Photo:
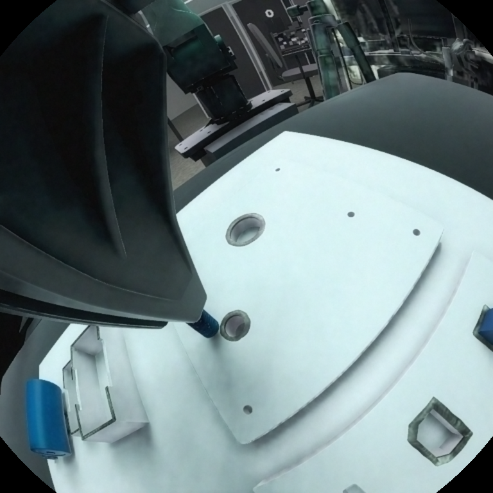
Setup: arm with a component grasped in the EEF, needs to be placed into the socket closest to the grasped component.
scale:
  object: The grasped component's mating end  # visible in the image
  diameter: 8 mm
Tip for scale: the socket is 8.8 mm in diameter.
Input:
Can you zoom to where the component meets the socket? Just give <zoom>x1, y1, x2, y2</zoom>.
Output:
<zoom>160, 270, 260, 370</zoom>
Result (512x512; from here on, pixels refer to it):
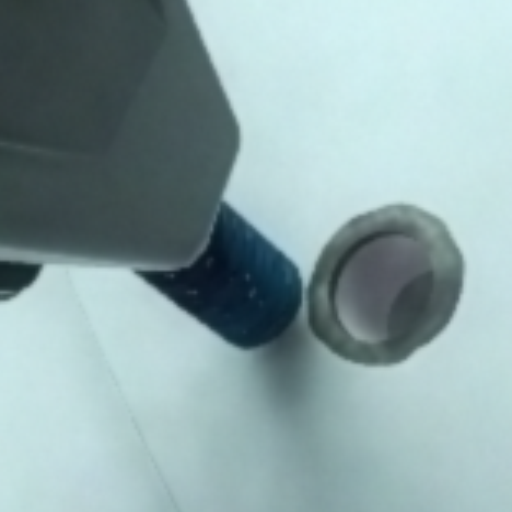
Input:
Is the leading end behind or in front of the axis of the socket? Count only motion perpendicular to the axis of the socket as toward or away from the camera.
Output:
Behind
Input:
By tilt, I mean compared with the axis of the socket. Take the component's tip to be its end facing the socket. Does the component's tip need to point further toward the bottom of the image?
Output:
No
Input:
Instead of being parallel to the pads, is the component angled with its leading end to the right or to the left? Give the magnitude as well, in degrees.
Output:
0°
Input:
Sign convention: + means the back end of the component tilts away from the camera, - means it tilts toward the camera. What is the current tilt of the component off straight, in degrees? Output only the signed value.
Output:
+5
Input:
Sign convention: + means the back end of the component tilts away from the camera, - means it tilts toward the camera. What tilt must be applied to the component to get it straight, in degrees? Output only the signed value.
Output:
-5
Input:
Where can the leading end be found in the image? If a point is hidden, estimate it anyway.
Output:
[261, 303]
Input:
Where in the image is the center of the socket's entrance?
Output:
[380, 285]
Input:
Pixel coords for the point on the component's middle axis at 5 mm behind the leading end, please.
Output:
[225, 274]
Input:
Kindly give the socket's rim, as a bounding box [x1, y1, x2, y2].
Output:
[328, 230, 433, 342]
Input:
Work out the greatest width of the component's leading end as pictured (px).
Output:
104 px
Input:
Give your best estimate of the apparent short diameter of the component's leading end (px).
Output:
79 px
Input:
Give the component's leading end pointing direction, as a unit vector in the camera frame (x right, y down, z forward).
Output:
[0.41, 0.68, 0.60]
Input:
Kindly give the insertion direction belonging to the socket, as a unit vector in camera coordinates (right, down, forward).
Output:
[0.41, 0.58, 0.70]
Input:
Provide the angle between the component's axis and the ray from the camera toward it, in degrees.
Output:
42°
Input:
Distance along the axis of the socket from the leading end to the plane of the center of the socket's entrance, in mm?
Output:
3.1 mm
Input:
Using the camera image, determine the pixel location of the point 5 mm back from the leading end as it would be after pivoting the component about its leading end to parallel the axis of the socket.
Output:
[224, 283]
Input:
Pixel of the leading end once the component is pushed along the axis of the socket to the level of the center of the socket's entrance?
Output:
[283, 314]
